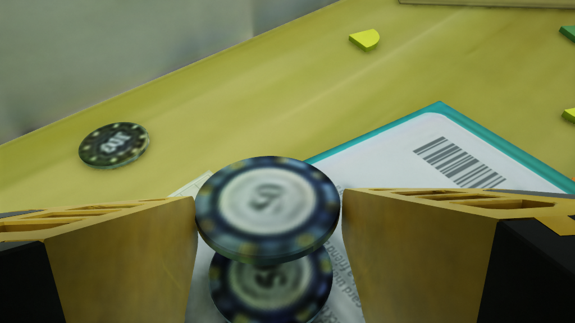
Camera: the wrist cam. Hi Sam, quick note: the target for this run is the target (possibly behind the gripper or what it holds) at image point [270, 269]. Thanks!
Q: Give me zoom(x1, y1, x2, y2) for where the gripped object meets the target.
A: zoom(130, 73, 380, 323)
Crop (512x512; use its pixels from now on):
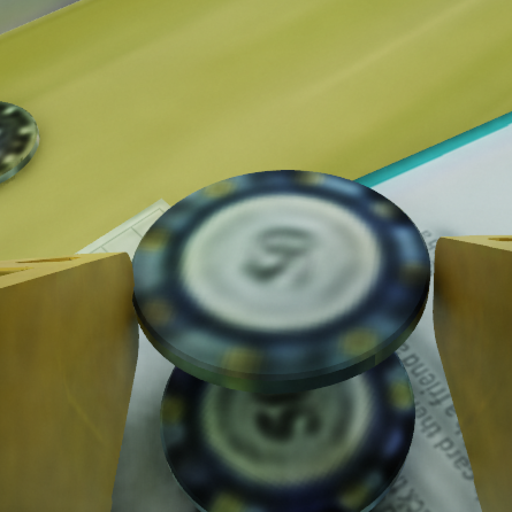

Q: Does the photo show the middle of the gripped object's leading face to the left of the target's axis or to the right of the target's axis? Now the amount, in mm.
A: 0.6 mm right

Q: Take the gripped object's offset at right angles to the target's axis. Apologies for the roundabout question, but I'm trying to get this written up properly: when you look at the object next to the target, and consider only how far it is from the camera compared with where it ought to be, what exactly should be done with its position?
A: Move it closer to the camera

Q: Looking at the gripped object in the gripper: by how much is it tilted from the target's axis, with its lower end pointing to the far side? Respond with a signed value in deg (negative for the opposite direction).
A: -7

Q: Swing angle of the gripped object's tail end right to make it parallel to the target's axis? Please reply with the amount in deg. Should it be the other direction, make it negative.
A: -1
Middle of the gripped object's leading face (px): [281, 274]
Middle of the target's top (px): [287, 401]
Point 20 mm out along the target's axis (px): [281, 327]
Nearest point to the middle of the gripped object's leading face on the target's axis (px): [279, 298]
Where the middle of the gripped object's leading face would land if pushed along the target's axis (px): [289, 378]
